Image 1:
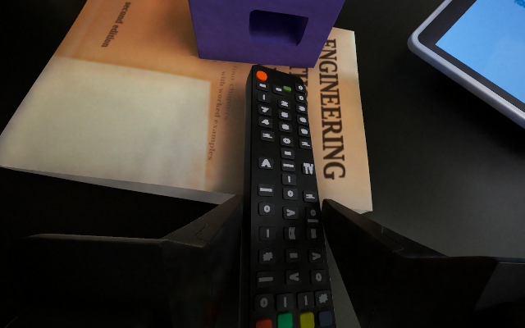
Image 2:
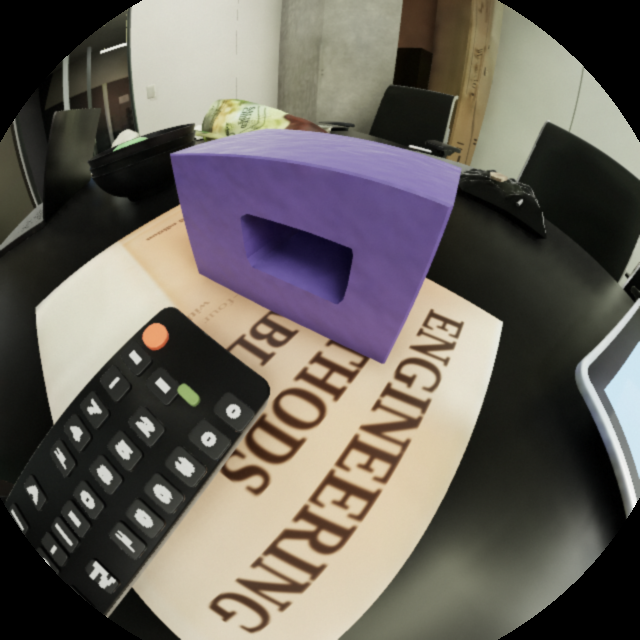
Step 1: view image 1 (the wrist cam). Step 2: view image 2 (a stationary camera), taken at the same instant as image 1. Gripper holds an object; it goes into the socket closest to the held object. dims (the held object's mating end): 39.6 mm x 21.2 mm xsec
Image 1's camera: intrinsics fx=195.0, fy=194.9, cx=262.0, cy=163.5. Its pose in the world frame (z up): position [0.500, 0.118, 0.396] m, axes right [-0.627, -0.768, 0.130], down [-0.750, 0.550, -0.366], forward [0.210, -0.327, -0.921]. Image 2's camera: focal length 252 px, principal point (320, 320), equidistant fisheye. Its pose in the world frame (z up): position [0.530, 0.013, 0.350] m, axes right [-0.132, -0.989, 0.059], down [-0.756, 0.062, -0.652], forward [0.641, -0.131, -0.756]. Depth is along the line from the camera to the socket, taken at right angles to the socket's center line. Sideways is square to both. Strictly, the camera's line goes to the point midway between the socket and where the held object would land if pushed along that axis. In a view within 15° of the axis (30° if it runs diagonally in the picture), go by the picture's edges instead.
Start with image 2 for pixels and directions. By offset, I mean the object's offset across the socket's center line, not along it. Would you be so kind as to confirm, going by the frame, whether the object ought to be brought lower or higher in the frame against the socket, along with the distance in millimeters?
Higher, 6.8 mm
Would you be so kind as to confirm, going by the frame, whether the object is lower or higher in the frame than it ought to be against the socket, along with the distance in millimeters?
Lower, 6.8 mm
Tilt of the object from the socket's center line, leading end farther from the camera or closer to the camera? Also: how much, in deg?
1° closer
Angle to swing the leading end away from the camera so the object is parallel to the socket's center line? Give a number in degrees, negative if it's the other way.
1
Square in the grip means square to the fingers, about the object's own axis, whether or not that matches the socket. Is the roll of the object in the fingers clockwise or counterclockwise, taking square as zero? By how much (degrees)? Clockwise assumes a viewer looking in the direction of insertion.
20° clockwise
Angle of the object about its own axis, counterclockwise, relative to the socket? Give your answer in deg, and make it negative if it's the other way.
-13
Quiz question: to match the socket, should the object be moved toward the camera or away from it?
Toward it
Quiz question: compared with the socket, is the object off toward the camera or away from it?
Away from it
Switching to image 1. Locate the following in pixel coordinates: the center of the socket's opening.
(277, 29)
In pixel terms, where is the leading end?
(273, 79)
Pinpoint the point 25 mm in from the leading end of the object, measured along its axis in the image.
(275, 108)
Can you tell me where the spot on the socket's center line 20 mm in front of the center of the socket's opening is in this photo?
(278, 49)
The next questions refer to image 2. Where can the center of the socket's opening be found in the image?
(289, 257)
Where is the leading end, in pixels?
(220, 354)
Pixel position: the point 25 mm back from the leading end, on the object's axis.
(162, 420)
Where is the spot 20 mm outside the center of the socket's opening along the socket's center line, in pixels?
(247, 294)
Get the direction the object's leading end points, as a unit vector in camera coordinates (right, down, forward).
[0.51, -0.64, 0.57]
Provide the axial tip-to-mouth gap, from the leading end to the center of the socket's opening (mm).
33.6
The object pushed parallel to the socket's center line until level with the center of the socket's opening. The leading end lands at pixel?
(287, 287)
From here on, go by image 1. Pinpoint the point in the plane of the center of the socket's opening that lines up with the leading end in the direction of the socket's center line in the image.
(271, 46)
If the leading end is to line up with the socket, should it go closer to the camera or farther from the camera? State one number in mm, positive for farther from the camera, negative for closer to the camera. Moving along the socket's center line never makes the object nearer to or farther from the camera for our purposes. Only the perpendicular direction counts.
-12.6
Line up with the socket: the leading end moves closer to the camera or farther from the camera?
Closer
